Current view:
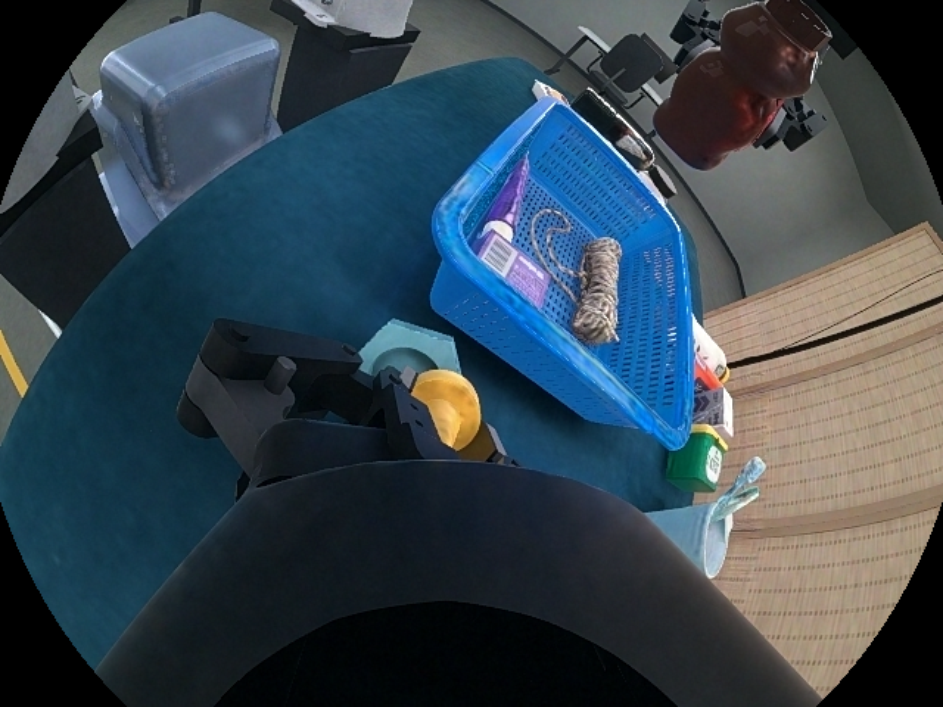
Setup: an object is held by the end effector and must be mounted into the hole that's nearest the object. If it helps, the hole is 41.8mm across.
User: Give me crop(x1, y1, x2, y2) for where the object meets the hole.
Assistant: crop(280, 220, 540, 480)
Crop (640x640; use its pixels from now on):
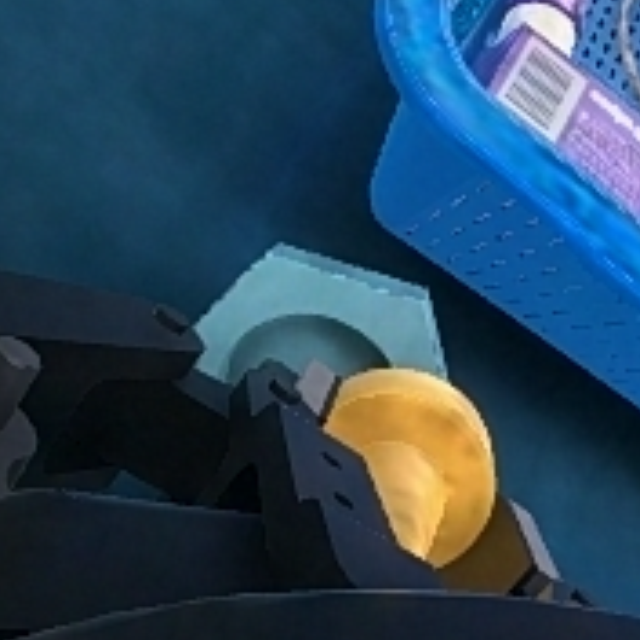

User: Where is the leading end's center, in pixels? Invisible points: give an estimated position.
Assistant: (396, 456)

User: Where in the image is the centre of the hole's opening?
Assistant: (307, 408)

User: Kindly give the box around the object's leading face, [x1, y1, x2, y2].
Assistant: [302, 366, 490, 540]

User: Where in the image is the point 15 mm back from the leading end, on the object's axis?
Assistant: (391, 485)

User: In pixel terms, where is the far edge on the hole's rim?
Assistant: (282, 491)

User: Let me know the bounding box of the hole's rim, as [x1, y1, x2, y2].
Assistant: [213, 314, 403, 496]

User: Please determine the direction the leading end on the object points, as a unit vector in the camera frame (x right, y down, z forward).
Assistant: [-0.03, -0.21, 0.98]

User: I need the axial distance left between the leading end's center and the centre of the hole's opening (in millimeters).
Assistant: 9.7

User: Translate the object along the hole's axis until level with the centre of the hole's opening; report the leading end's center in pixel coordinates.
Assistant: (398, 440)

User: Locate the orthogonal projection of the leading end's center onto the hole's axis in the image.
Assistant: (299, 423)

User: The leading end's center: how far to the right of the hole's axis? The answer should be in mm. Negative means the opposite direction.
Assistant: 20.9

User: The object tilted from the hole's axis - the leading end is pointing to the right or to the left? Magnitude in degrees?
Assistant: 0°

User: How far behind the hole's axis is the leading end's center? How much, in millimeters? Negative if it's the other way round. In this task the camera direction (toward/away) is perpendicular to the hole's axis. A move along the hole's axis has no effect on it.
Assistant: 0.3

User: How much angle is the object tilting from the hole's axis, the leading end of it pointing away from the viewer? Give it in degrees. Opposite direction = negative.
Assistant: 1
